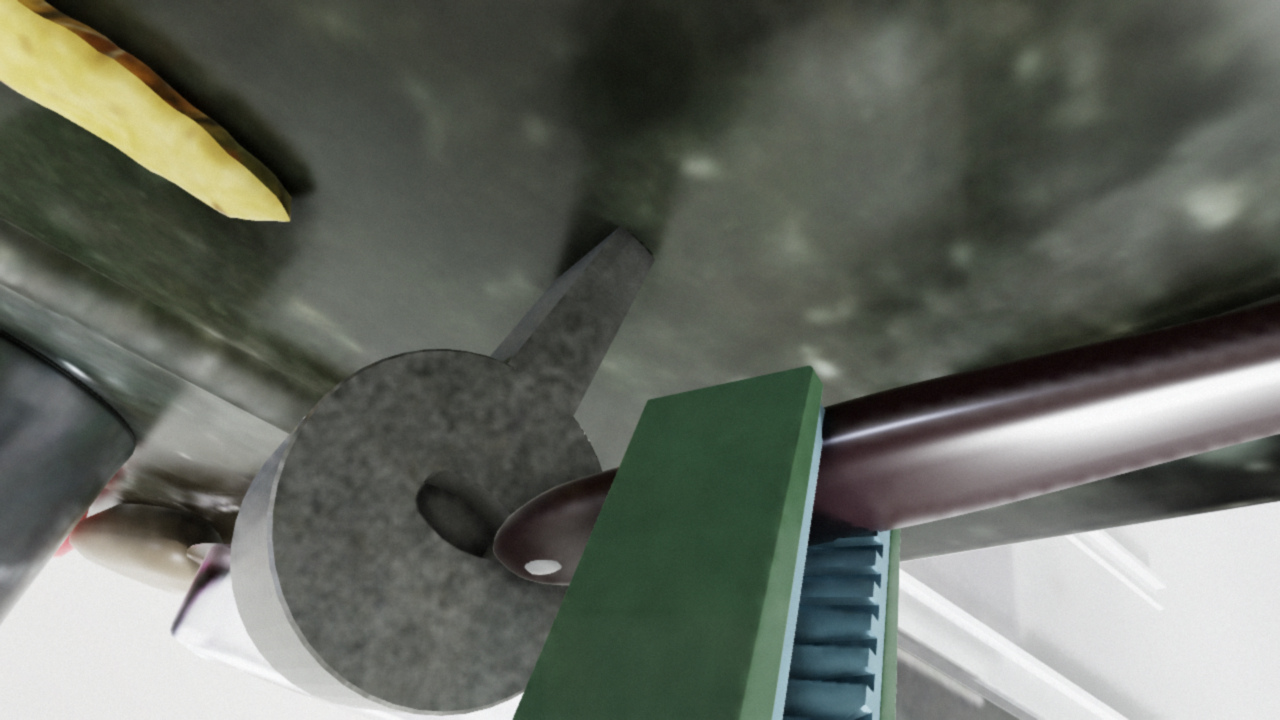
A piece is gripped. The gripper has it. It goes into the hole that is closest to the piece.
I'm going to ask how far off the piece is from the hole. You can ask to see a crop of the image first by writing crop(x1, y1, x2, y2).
crop(350, 400, 660, 710)
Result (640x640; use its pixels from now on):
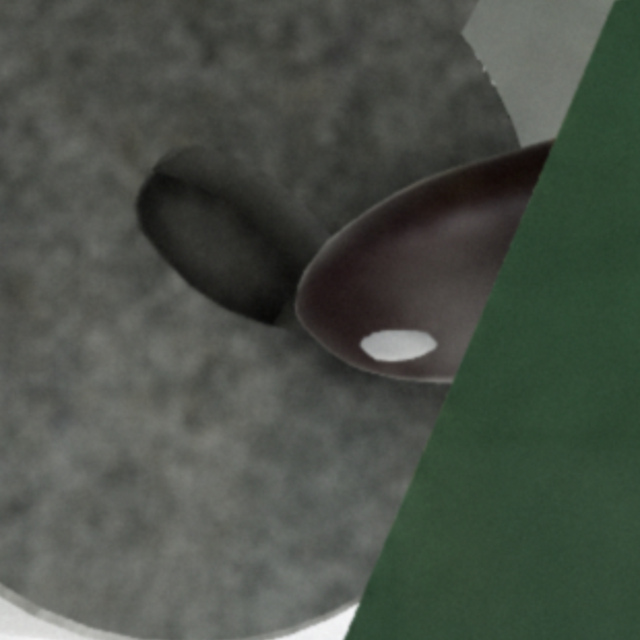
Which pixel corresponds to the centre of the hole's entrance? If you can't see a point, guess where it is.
[242, 237]
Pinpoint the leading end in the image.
[322, 320]
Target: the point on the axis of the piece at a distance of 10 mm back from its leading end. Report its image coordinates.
[417, 297]
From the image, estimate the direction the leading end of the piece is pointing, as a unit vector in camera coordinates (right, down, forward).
[-0.82, 0.32, 0.48]
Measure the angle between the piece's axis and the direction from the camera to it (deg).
46 deg
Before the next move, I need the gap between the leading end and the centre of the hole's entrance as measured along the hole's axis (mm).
4.5 mm
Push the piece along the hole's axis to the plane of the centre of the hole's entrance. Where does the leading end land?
[297, 327]
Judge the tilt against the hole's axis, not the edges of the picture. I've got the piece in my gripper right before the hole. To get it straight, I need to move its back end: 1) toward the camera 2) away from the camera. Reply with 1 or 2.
1
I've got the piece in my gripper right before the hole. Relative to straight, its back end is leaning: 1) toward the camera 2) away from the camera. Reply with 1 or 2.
2
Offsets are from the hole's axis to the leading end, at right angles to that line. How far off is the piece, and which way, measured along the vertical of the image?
8.4 mm toward the bottom
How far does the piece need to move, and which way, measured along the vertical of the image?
8.4 mm toward the top
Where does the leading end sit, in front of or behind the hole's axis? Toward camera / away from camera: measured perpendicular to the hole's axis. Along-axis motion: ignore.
Behind
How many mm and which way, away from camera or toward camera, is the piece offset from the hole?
2.4 mm away from the camera.
